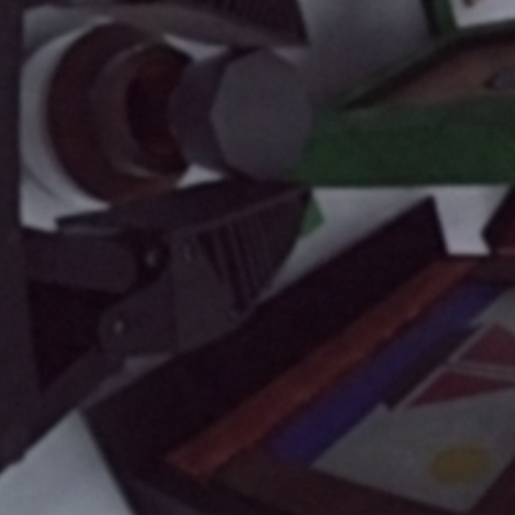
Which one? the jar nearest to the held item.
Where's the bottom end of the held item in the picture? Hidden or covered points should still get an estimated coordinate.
(197, 113)
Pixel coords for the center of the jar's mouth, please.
(164, 108)
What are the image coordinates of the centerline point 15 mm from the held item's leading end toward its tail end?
(230, 114)
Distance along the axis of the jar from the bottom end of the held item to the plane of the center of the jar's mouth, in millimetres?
2.6 mm
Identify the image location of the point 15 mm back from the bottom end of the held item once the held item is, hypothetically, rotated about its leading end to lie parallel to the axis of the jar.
(230, 109)
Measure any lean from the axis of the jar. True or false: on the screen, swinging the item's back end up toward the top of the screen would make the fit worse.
False
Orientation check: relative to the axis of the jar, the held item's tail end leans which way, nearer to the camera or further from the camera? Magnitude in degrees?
0.8° nearer
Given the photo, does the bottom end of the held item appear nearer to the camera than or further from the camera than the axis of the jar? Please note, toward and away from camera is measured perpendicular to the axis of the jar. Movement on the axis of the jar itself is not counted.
further
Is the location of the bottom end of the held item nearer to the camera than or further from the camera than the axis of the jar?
further
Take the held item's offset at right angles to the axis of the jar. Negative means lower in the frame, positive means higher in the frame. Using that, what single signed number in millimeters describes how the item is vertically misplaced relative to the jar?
-2.3 mm
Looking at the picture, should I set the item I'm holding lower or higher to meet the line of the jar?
higher
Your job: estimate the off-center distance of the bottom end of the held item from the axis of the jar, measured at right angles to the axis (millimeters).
8.7
